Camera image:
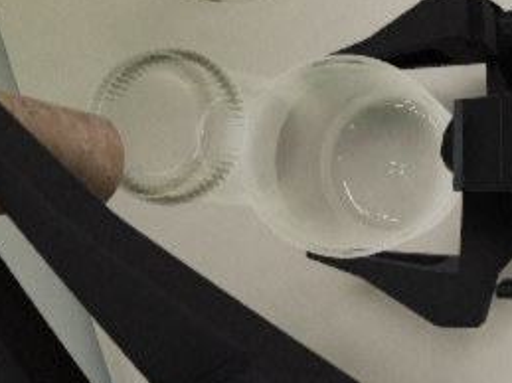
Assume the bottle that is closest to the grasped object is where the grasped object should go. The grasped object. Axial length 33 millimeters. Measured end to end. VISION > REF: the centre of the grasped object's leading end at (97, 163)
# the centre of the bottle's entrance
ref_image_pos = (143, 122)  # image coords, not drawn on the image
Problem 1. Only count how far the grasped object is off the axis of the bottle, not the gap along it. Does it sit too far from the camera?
Yes.
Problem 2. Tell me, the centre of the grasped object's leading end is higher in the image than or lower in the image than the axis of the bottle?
Lower
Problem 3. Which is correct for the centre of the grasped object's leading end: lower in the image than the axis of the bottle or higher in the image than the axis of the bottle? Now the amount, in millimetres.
Lower, 8 mm
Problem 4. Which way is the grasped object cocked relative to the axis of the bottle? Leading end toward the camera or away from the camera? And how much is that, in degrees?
Toward, 21°
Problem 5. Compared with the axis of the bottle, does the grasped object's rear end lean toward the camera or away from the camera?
Away
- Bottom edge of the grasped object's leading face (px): (91, 209)
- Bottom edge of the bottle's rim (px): (135, 180)
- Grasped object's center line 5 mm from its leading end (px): (74, 160)
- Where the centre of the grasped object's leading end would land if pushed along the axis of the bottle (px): (131, 165)
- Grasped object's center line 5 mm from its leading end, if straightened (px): (81, 161)
